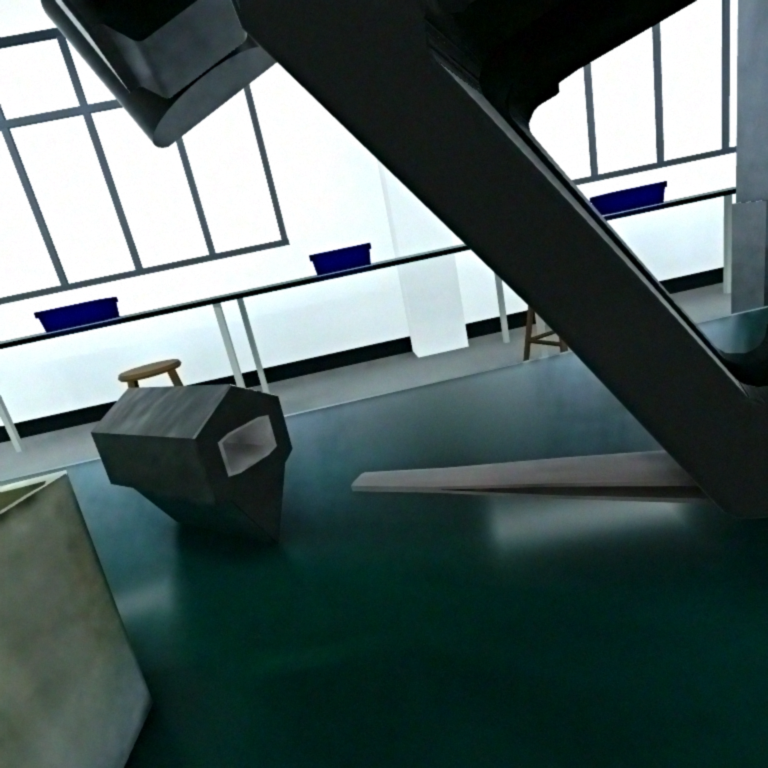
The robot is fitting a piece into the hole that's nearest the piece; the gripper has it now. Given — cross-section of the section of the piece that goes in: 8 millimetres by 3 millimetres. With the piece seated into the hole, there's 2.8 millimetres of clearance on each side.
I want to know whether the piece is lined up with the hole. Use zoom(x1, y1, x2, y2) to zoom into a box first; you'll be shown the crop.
zoom(50, 300, 480, 730)
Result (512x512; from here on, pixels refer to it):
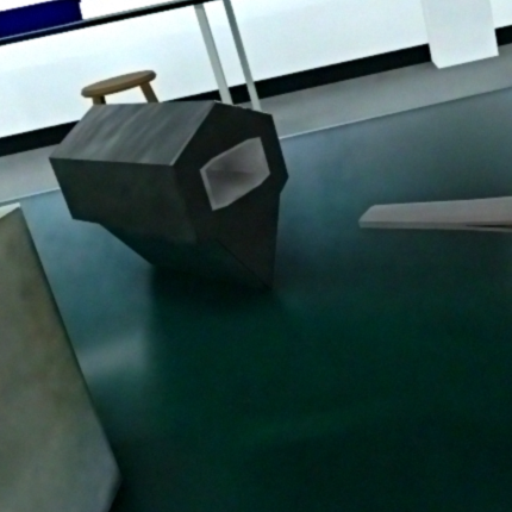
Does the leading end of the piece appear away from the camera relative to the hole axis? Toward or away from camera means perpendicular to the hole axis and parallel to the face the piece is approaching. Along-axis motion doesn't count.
No
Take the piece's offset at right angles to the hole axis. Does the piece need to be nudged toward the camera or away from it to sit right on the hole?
Away from it
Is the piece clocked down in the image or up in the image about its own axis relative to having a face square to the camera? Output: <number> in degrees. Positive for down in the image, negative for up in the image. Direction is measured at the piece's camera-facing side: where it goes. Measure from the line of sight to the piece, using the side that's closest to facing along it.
29
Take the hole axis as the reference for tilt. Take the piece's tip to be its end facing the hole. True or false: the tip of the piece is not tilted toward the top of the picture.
True
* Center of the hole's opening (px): (237, 172)
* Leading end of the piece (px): (367, 216)
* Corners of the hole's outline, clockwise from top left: (203, 166), (256, 138), (267, 176), (216, 208)
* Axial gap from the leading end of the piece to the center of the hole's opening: 32.1 mm
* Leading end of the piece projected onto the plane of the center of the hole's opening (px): (230, 201)
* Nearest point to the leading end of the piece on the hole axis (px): (373, 180)
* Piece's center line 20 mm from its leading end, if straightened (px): (484, 228)
